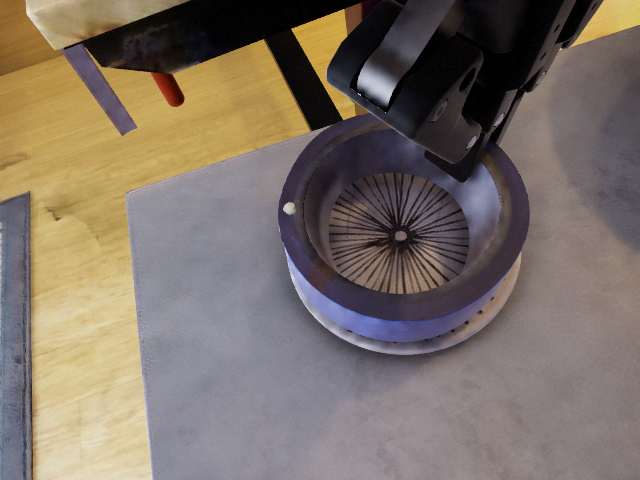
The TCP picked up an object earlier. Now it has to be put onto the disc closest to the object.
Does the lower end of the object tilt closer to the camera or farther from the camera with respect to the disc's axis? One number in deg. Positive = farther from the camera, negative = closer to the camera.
+2
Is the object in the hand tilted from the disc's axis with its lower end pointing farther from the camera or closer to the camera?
Farther
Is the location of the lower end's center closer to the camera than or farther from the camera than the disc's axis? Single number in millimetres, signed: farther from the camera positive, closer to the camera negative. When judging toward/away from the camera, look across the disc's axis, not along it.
-1.7
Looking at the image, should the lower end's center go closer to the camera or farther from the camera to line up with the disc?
Farther
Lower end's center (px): (394, 230)
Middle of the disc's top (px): (399, 236)
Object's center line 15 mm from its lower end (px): (394, 212)
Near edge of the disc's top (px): (398, 350)
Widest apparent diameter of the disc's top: 235 px
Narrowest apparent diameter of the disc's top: 202 px
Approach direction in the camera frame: [0.14, 0.48, 0.86]
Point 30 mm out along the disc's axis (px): (400, 199)
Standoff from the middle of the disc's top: 8.4 mm
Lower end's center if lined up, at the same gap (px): (399, 226)
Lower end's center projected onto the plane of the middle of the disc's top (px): (394, 239)
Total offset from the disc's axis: 2.9 mm
